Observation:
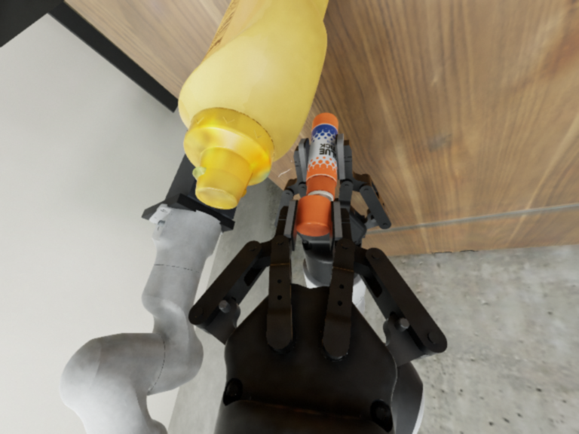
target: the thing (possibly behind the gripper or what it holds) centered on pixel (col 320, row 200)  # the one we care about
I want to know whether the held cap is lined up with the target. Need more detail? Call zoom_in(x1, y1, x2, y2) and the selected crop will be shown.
zoom_in(270, 160, 370, 260)
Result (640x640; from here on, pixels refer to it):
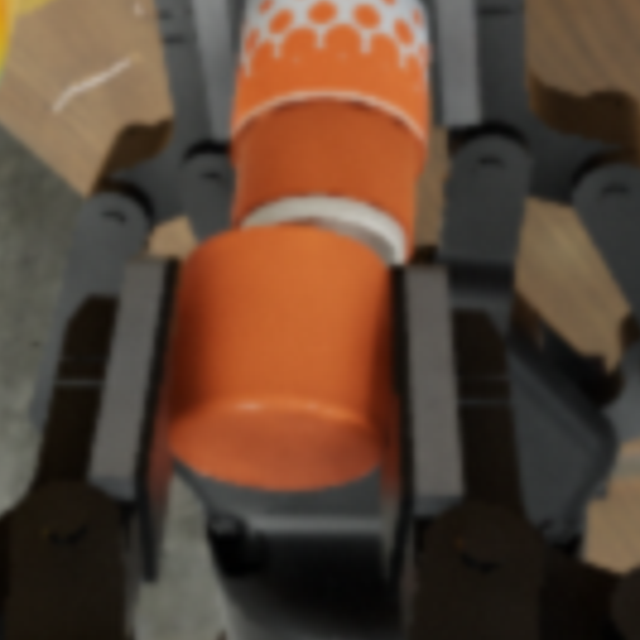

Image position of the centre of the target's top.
(320, 259)

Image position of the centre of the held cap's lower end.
(284, 280)

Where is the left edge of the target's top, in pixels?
(236, 255)

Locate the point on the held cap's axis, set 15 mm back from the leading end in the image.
(278, 383)

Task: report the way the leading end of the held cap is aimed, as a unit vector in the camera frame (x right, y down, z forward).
[0.10, -0.89, 0.43]

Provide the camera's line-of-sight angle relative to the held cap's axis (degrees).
60.0

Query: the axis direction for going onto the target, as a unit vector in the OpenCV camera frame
[0.11, -0.89, 0.44]

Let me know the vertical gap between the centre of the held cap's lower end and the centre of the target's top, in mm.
6.2

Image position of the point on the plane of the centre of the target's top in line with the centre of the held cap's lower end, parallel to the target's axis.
(287, 239)

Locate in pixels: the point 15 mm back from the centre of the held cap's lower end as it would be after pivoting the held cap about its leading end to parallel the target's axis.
(277, 382)

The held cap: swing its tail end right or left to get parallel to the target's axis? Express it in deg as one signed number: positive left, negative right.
0.7

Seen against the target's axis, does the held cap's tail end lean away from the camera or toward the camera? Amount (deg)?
0.3° away

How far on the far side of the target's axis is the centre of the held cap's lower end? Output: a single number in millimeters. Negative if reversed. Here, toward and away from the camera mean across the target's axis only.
-4.7

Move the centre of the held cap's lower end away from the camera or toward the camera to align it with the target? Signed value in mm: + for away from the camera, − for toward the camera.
4.7
